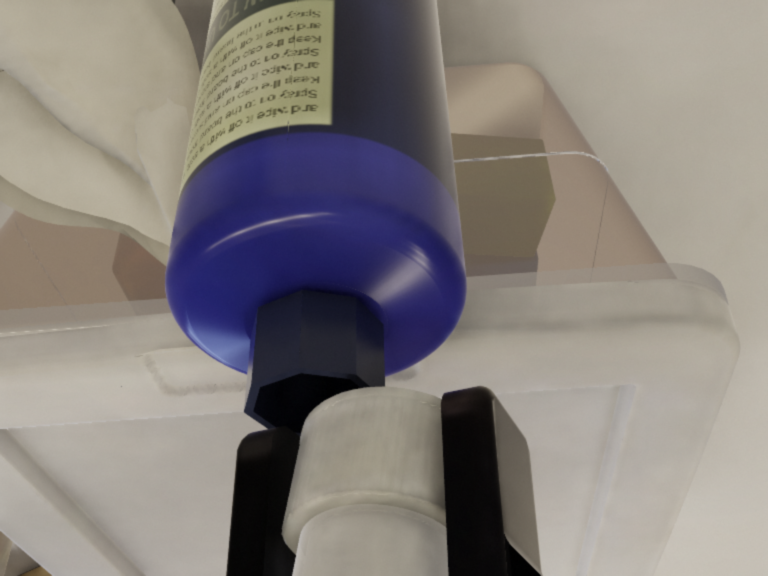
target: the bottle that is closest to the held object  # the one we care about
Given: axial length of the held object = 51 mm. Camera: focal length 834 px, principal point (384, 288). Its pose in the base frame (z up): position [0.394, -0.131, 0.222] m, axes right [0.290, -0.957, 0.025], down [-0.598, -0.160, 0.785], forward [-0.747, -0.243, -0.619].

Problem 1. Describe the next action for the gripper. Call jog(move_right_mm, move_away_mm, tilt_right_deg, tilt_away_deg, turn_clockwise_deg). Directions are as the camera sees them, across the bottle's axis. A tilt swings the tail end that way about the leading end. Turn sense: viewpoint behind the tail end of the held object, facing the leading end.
jog(-12.0, 0.0, 8, 9, 0)

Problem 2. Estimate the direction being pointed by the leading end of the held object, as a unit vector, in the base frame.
[-0.11, -0.17, -0.98]

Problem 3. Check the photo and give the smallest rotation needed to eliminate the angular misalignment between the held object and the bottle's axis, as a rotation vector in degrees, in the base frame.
[10, -7, 0]

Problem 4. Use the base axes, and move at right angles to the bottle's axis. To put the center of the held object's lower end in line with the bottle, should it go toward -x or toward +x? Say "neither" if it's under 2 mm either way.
-x

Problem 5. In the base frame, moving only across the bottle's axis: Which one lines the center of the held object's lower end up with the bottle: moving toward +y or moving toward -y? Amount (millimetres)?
+y, 11.5 mm

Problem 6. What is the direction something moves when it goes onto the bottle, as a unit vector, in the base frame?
[0.00, 0.00, -1.00]

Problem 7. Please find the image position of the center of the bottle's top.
(314, 406)

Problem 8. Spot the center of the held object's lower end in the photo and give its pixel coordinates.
(393, 446)

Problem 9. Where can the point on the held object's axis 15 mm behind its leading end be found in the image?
(382, 535)

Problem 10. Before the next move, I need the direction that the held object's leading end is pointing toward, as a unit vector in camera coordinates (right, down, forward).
[0.10, -0.67, 0.73]

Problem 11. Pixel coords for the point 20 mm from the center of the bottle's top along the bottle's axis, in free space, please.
(310, 531)

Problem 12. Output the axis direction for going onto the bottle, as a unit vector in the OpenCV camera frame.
[-0.03, -0.79, 0.62]

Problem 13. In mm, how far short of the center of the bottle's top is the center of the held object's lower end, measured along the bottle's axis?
7.1 mm

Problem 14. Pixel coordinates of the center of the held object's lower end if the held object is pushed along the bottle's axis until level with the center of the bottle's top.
(391, 405)
